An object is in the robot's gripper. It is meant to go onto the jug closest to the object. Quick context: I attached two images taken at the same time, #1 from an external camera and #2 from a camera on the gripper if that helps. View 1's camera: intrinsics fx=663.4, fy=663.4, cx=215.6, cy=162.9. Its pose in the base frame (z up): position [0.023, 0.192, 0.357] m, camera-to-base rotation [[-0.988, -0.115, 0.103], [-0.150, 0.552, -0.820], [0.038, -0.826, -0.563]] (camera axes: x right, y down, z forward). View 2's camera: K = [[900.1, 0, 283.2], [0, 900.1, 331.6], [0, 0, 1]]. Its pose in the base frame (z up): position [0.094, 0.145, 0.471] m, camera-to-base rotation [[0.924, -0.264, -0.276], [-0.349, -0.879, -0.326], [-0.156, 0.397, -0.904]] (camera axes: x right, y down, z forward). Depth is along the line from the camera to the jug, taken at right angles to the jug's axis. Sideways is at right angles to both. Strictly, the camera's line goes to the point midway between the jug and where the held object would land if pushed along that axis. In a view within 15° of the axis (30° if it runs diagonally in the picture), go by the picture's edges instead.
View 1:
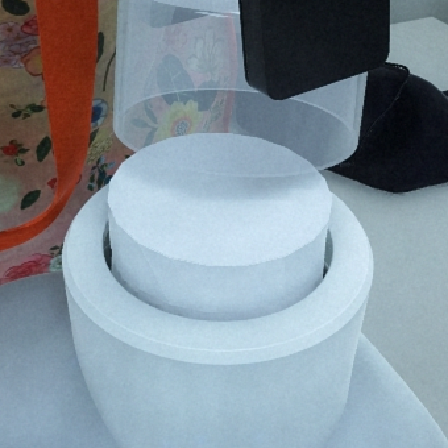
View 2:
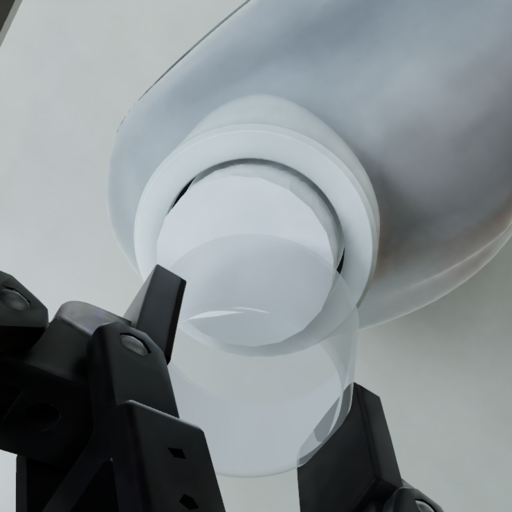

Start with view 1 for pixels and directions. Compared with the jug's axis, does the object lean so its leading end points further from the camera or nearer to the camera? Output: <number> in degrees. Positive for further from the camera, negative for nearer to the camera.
-10.6

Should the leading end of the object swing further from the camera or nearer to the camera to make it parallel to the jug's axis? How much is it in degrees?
10.6° further

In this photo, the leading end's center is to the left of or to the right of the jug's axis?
right

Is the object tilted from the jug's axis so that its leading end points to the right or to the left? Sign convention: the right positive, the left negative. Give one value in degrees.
-1.0

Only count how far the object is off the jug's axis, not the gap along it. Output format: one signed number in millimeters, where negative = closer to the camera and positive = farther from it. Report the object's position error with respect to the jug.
12

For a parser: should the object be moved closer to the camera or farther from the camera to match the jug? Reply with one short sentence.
It should be moved closer to the camera.
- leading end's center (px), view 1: x=235, y=127
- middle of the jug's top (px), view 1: x=220, y=188
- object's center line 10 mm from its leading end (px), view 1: x=239, y=76
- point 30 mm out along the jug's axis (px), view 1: x=228, y=32
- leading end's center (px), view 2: x=254, y=325
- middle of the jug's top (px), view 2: x=243, y=264
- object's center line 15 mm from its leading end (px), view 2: x=246, y=364
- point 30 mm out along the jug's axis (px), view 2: x=212, y=316
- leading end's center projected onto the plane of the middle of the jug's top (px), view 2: x=259, y=315
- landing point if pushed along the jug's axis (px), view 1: x=233, y=152
